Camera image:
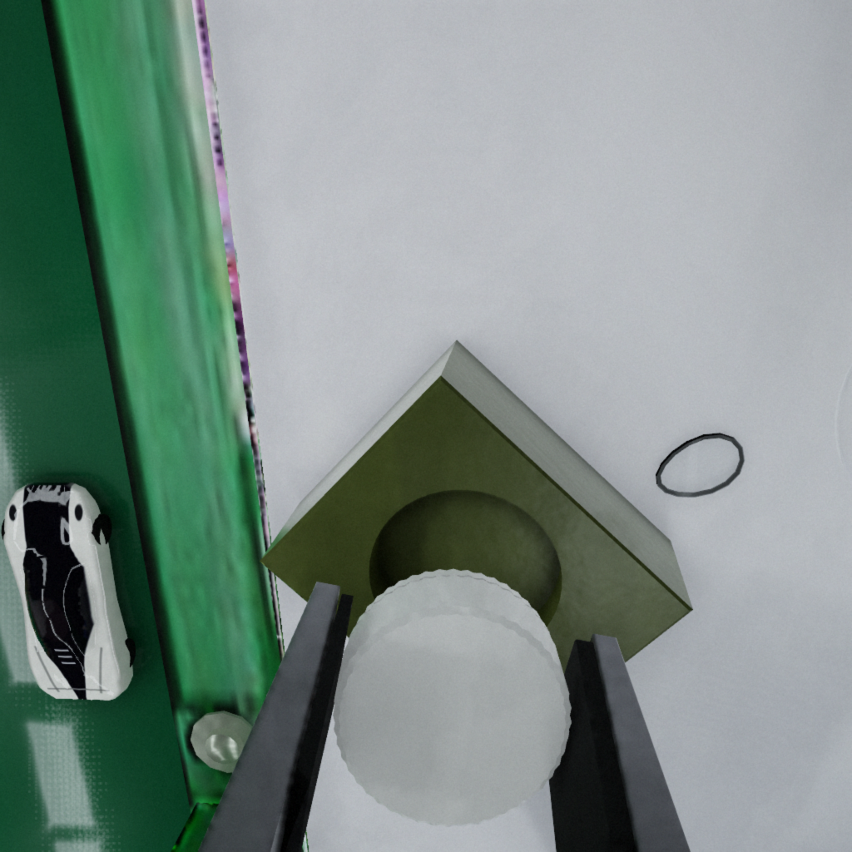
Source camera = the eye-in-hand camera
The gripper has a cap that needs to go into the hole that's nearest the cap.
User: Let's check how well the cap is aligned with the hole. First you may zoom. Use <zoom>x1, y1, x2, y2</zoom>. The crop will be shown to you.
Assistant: <zoom>250, 390, 690, 830</zoom>
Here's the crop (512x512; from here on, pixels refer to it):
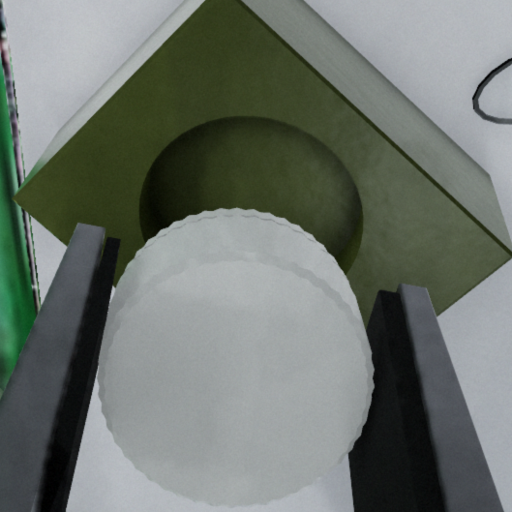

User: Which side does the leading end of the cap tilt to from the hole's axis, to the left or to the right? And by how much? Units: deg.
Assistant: Left, 6 degrees

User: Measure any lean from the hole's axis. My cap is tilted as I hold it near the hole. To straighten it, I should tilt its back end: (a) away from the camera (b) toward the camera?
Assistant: a

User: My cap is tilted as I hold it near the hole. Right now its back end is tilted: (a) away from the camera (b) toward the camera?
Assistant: b
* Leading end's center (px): x=232, y=324
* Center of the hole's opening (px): x=249, y=219
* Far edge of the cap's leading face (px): x=214, y=436
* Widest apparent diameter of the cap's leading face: 246 px
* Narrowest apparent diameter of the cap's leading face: 230 px
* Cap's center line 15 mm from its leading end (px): x=235, y=373
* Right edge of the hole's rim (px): x=361, y=241
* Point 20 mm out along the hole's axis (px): x=239, y=277
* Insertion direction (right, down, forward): [0.13, -0.31, 0.94]
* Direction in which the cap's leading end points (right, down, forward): [0.01, -0.16, 0.99]
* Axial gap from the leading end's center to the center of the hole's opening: 34 mm
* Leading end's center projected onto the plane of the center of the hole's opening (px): x=251, y=219
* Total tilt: 12 degrees
